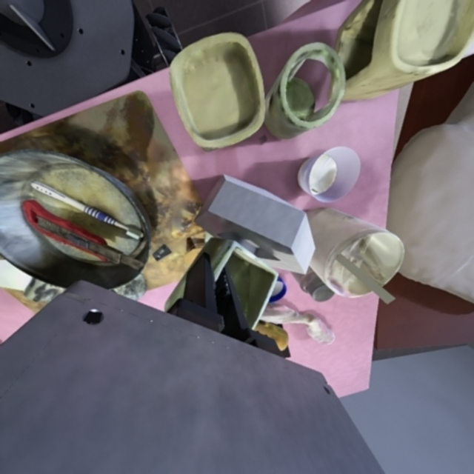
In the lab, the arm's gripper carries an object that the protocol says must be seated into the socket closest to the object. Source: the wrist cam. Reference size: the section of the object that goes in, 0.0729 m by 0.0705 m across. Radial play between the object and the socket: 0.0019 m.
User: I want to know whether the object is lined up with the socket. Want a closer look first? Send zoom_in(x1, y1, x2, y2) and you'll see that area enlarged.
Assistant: zoom_in(160, 150, 330, 320)
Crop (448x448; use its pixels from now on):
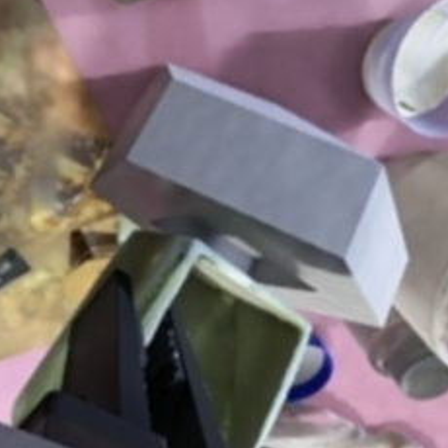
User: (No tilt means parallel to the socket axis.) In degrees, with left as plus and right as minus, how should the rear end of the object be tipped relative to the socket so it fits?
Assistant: -4°
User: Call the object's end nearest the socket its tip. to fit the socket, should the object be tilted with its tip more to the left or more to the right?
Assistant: left
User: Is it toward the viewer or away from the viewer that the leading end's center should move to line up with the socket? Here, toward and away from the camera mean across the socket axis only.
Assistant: away
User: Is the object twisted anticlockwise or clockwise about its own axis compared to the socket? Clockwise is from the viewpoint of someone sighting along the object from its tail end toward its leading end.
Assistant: clockwise
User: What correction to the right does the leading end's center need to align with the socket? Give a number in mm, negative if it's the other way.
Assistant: 0
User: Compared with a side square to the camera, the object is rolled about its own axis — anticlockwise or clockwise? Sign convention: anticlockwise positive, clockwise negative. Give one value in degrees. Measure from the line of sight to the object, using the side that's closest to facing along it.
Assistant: -31
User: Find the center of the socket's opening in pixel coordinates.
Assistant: (225, 254)
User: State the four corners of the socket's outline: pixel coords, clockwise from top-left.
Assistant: (144, 220), (196, 211), (324, 294), (245, 281)
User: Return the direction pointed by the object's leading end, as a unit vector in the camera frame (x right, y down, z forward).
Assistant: [0.51, -0.83, 0.22]
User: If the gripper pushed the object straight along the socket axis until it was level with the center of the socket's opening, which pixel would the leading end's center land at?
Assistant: (232, 242)
